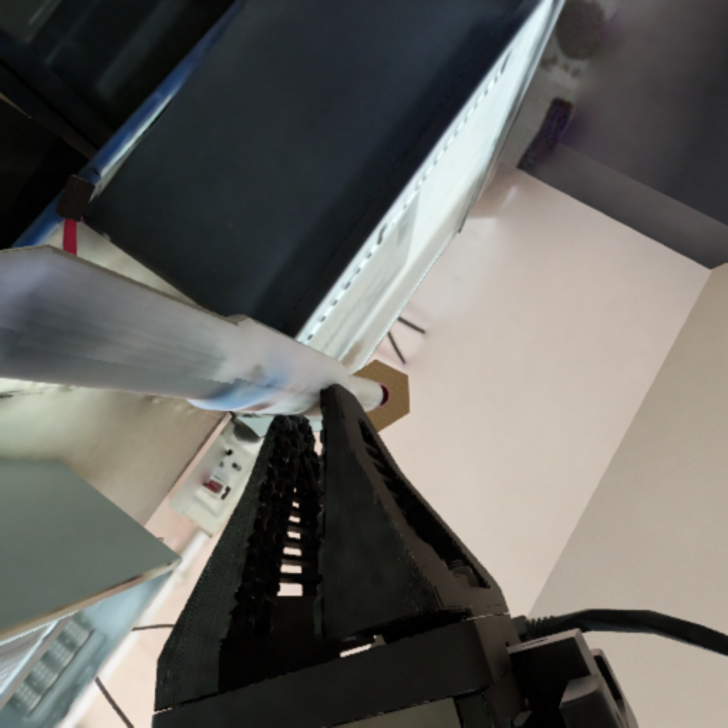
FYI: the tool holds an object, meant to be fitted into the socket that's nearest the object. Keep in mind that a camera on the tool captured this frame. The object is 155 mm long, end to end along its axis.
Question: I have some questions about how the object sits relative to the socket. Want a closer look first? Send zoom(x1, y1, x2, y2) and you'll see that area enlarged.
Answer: zoom(280, 340, 430, 490)
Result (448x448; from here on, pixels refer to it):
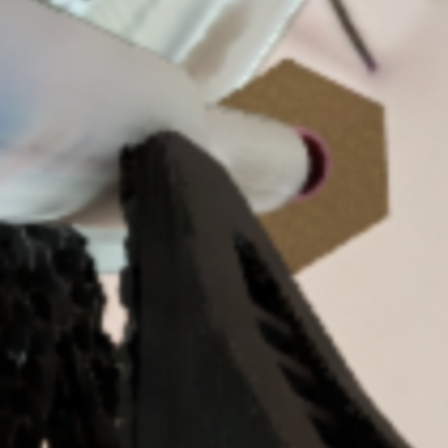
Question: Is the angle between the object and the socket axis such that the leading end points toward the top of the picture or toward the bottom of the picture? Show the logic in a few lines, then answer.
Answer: Leading end at [261, 165]
50 mm back along its center line: [122, 130]
If it were straight, that would be at [215, 163]
The difference has a component of 33.2 px toward the top of the picture
At about 7.93 px/mm, that's 33.2 / 7.93 = 4.2 mm
Its tail end leans asin(4.2 / 50) = 5° that way, so its leading end points toward the bottom of the picture
Final answer: Down
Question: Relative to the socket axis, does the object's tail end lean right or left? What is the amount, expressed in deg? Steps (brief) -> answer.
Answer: Leading end at [261, 165]
50 mm back along its center line: [122, 130]
If it were straight, that would be at [215, 163]
The difference has a component of 95.6 px left
At about 7.86 px/mm, that's 95.6 / 7.86 = 12.2 mm
Its tail end leans asin(12.2 / 50) = 14° that way, so its leading end points right
Final answer: Left, 14°
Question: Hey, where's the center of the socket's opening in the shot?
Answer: [291, 164]
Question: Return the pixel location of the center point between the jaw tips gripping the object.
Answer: [104, 180]
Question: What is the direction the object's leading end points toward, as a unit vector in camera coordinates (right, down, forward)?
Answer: [0.36, 0.17, 0.92]
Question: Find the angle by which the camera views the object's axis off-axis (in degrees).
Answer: 21°
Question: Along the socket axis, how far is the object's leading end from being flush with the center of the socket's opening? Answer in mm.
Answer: Hard to tell from nearly end-on: about 111 to 146 mm. A side view would help.
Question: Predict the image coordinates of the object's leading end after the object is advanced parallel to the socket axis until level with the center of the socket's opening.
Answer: [316, 169]
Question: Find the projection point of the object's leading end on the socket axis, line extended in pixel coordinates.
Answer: [218, 158]
